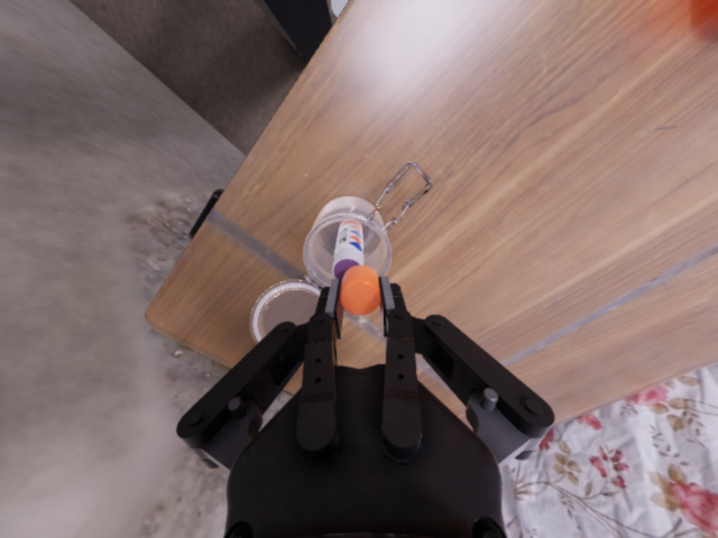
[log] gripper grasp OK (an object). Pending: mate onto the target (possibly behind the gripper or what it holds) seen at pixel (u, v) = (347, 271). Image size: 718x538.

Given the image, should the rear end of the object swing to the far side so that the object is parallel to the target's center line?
Yes

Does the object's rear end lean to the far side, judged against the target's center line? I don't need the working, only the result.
No

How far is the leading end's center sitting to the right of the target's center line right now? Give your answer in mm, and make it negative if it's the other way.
10.1

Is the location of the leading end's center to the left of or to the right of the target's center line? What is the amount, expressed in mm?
Right, 10.1 mm

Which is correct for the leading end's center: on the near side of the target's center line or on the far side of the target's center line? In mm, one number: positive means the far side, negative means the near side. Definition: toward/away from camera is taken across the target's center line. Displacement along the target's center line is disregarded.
0.1
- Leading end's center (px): [360, 281]
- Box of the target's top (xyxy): [332, 258, 363, 284]
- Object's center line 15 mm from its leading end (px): [360, 291]
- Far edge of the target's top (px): [347, 285]
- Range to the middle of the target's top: 18.7 cm
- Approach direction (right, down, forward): [-0.01, -0.50, 0.87]
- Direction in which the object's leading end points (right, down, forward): [0.01, -0.41, 0.91]
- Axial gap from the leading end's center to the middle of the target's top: 13.9 mm
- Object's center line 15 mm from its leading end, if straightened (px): [360, 293]
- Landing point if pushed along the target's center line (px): [360, 272]
